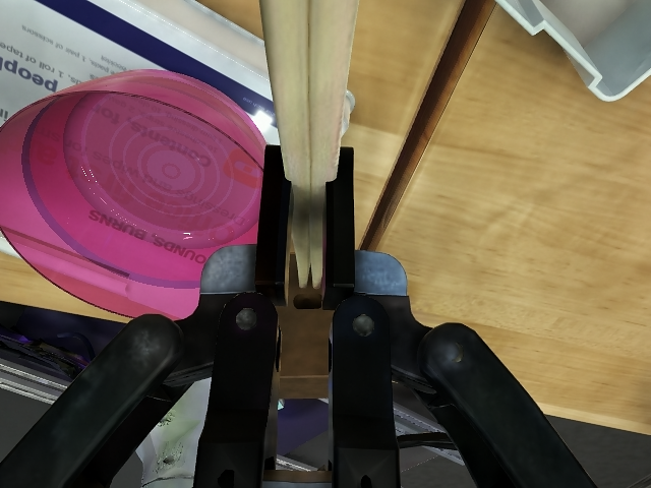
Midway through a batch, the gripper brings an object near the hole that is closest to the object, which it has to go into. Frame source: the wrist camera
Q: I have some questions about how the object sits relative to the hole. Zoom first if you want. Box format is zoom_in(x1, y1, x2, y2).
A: zoom_in(250, 230, 370, 350)
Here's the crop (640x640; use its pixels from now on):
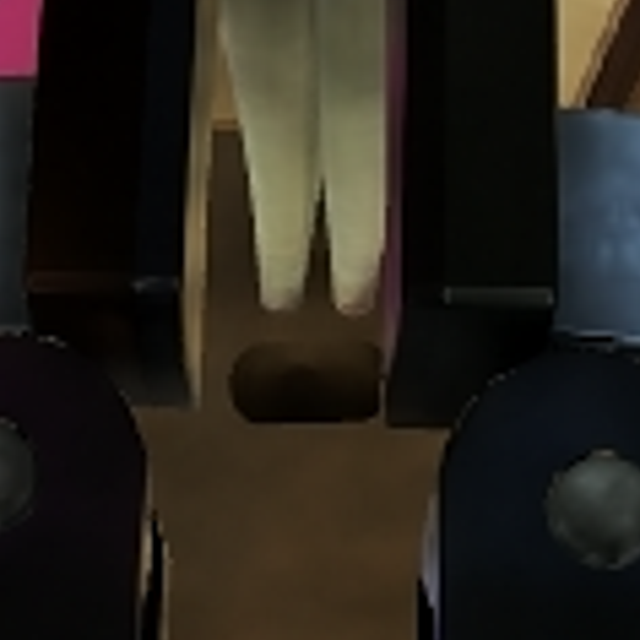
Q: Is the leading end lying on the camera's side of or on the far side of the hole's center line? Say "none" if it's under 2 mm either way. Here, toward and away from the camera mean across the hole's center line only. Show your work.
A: Leading end at [318, 299], hole at [310, 381]
Gap along the axis ≈ 1.6 mm
Pushed straight in, it lands at [319, 307]
Its miss has a component of 72.2 px away from the camera
Scale that way ≈ 9.51 px/mm
Offset = 72.2 / 9.51 = 7.6 mm
Answer: far side
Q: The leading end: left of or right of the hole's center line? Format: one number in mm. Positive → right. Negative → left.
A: +1.9
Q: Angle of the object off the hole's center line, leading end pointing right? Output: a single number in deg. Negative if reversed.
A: -2
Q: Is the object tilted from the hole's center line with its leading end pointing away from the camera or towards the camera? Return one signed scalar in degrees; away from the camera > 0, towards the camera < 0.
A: +18
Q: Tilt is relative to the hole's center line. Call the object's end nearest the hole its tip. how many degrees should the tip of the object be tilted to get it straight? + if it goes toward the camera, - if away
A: +18°
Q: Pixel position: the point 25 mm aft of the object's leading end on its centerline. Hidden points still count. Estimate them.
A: [319, 241]
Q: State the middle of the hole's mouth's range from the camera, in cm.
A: 24.7 cm
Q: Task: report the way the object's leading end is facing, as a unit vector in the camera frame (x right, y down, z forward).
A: [-0.03, 0.28, 0.96]
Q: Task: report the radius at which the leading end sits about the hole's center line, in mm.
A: 7.8
